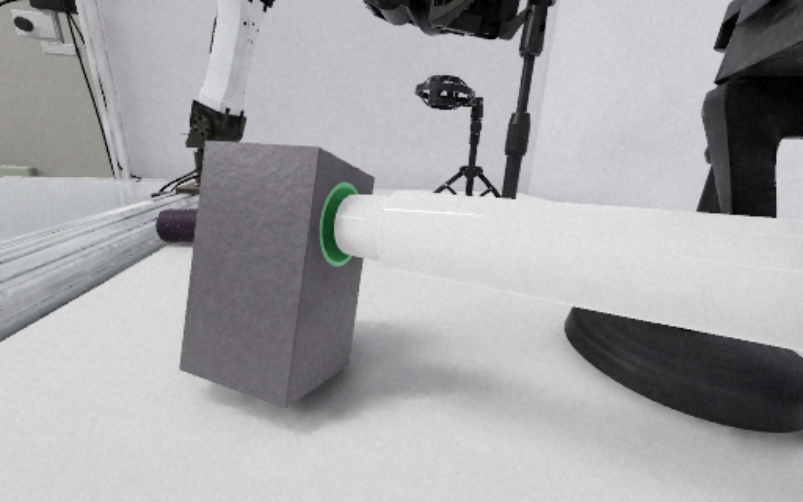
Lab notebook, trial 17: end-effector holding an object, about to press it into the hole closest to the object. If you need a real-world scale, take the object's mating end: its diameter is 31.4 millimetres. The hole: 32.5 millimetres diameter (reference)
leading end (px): (350,224)
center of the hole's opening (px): (343,225)
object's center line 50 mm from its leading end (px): (468,240)
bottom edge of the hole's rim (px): (338,262)
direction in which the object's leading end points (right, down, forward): [-0.92, -0.15, 0.37]
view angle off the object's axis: 59 deg
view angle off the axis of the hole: 61 deg
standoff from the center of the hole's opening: 4.4 mm
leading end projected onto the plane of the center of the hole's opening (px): (340,223)
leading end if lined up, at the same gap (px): (352,226)
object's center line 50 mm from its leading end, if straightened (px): (469,240)

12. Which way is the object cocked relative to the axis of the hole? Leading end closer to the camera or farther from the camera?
farther

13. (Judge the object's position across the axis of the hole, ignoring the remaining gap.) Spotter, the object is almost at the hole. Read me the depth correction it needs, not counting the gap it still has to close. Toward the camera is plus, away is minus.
-2.5 mm

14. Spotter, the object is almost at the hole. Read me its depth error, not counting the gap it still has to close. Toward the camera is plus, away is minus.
+2.5 mm
